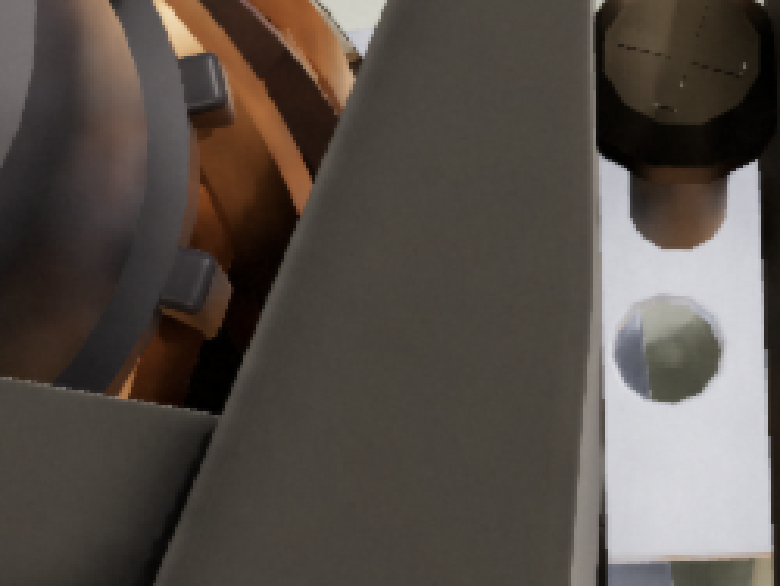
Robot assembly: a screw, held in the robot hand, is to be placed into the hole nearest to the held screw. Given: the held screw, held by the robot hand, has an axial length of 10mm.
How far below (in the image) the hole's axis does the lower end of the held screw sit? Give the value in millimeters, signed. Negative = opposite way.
+1.7

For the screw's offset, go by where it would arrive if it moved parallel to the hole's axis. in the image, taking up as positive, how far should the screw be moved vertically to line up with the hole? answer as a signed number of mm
+1.7 mm

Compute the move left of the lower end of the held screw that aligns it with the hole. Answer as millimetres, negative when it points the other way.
-0.4

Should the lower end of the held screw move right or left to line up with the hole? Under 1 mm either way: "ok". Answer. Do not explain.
ok

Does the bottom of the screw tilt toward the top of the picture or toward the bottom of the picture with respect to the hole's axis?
Down

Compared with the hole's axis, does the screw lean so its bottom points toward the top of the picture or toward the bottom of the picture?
Down
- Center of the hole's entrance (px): x=667, y=349
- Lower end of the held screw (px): x=677, y=213
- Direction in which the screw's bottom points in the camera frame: [-0.02, 0.48, 0.88]

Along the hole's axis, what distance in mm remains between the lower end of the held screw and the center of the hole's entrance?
Unclear when looking along the axis: about 24 to 35 mm. A look from the side would help.
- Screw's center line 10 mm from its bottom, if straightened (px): x=689, y=111
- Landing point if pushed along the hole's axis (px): x=655, y=392
